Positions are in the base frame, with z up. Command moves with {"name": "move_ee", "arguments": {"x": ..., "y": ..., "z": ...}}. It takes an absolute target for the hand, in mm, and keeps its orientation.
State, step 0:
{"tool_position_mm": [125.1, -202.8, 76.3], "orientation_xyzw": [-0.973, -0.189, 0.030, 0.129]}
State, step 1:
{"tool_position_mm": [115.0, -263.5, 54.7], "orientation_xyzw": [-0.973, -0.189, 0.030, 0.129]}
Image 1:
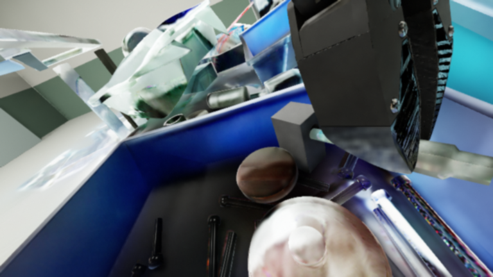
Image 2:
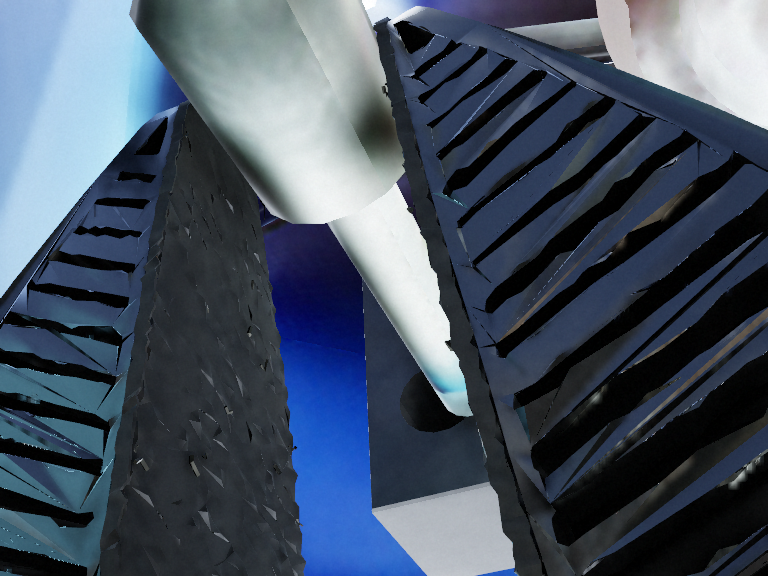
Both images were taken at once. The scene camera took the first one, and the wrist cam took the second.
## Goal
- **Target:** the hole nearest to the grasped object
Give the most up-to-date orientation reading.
[-0.973, -0.189, 0.030, 0.129]
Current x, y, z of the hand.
[115.0, -263.5, 54.7]
